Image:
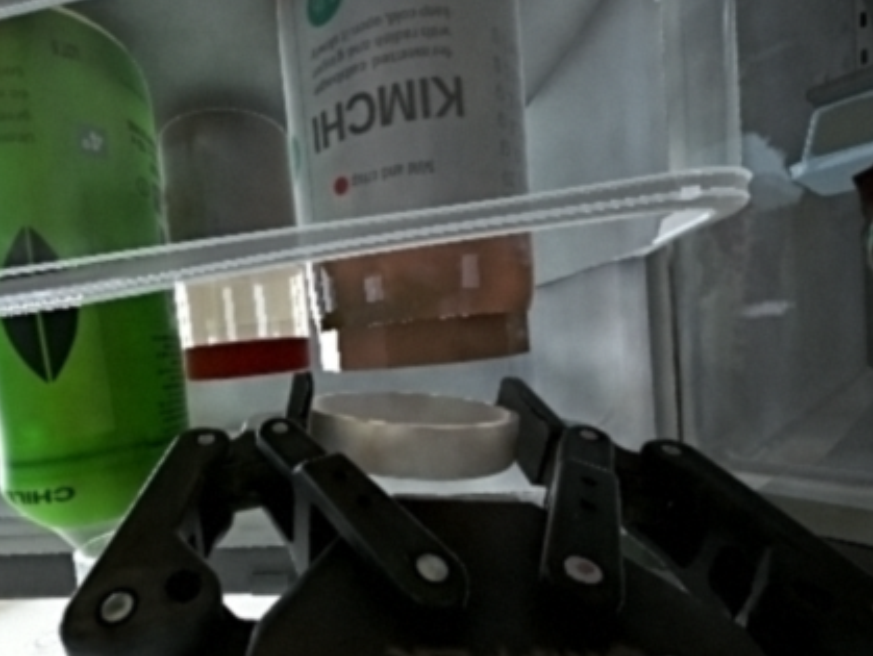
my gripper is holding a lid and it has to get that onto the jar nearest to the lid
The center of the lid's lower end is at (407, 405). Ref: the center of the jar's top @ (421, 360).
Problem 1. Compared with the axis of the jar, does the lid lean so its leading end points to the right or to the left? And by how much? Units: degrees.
Right, 8 degrees
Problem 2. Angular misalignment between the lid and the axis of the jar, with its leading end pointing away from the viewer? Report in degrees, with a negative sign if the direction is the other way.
-1
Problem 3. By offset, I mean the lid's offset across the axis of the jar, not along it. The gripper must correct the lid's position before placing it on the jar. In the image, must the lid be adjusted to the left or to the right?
To the right
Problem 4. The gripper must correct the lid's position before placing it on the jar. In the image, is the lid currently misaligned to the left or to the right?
To the left
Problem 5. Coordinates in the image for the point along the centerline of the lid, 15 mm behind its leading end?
(405, 445)
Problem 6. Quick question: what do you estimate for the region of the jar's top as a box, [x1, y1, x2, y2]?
[324, 350, 528, 371]
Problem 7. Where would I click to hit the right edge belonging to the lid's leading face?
(516, 411)
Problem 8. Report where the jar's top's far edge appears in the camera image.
(419, 356)
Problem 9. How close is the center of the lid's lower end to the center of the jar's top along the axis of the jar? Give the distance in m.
0.0159 m
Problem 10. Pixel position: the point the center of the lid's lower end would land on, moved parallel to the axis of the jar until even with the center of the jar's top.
(403, 361)
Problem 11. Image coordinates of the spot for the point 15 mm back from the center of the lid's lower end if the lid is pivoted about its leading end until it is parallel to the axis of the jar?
(411, 446)
